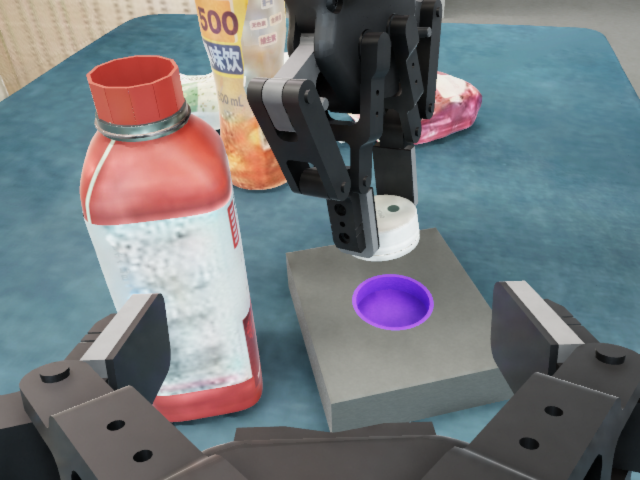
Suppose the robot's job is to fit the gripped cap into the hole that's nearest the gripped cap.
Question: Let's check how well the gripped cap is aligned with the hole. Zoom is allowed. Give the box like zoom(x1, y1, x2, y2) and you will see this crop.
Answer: zoom(290, 190, 470, 370)
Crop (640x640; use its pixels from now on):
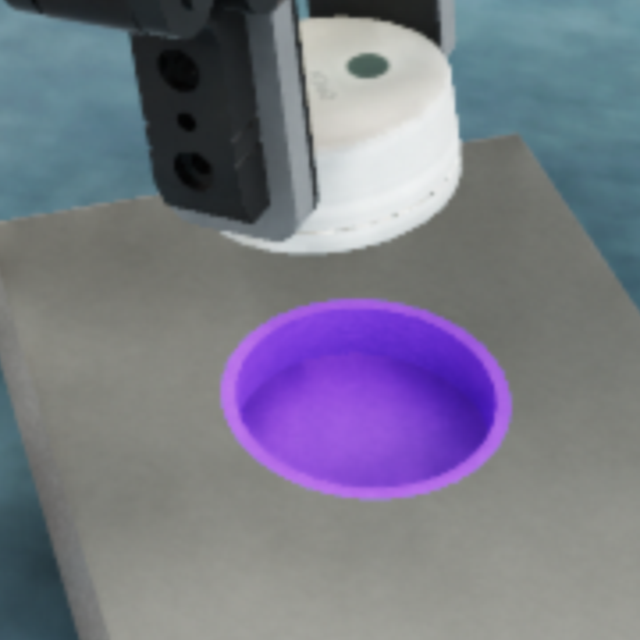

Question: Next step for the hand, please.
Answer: Swing the gripped cap's upper end 8° right and 5° to the near side, pivoting on its bottom. Move the gripped cap 0.78 cm right and 0.13 cm to the near side. Then guide it straight in.
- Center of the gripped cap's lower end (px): (327, 179)
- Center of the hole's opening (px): (365, 393)
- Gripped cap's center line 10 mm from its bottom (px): (319, 123)
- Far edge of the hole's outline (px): (368, 308)
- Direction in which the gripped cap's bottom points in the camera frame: [0.16, 0.84, 0.52]
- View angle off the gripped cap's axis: 58°
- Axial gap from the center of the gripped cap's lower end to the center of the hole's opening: 4.30 cm
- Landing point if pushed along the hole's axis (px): (318, 384)
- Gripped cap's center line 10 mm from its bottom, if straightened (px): (329, 126)
